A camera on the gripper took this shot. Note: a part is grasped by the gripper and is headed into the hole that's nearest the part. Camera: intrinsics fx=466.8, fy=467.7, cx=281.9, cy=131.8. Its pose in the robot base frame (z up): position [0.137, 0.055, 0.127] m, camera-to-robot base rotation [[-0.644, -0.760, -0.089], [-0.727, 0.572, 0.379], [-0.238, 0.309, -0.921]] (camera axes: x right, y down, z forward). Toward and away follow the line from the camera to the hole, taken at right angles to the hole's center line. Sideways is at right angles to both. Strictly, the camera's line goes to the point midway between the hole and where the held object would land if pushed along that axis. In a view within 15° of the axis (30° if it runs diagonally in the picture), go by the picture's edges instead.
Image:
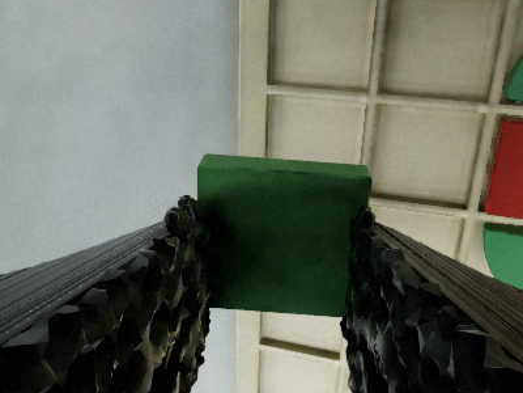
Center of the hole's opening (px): (312, 145)
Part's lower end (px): (280, 230)
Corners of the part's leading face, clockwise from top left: (202, 152), (368, 164), (349, 300), (202, 289)
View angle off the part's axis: 32 degrees
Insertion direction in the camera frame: [0.24, -0.31, 0.92]
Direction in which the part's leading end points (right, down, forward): [0.03, -0.34, 0.94]
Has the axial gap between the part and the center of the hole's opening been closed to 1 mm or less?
No
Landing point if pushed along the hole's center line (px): (328, 129)
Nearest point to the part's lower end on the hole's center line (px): (254, 252)
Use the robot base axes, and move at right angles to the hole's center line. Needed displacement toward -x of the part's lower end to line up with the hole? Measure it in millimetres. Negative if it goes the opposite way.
0.7
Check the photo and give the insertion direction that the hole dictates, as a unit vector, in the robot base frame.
[0.00, 0.00, -1.00]
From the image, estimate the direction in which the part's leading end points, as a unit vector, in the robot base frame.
[0.15, 0.14, -0.98]
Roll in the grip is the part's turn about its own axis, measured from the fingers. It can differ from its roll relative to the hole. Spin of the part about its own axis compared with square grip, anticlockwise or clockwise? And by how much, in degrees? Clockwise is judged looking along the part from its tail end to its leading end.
Clockwise, 2 degrees
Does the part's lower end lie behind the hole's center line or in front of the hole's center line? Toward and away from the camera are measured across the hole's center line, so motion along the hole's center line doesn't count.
In front
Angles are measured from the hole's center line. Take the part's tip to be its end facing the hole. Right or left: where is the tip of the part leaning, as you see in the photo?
left
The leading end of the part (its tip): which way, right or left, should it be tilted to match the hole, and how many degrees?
Right, 11°
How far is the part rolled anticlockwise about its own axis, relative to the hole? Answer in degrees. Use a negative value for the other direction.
-2
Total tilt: 12 degrees
